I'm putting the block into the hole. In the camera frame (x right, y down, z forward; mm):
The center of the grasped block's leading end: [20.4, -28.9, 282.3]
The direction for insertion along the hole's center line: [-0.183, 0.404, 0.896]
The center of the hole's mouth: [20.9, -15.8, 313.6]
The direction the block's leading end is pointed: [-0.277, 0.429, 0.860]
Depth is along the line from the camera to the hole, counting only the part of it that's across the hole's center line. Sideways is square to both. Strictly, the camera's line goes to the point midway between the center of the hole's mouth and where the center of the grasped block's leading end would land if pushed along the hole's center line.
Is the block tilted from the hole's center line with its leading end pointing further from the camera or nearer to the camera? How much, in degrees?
nearer, 4.4°

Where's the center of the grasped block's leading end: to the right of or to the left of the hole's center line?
left

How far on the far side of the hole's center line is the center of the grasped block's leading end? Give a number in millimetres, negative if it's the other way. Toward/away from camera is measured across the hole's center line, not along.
-3.7

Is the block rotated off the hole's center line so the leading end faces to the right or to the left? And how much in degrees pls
left, 4.1°
